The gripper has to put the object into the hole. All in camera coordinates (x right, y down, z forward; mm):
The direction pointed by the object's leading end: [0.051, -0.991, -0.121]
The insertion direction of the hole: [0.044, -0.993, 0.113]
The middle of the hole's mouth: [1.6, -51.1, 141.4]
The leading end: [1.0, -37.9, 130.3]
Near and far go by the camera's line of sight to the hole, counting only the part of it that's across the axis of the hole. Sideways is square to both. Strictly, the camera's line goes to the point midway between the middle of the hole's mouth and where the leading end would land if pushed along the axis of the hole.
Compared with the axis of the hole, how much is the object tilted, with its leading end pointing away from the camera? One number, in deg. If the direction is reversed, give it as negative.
-13
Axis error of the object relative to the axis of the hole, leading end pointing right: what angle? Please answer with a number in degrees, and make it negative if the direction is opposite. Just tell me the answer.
0
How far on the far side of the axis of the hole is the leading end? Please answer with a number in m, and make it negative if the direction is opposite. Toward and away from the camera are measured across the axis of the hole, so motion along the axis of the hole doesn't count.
-0.010
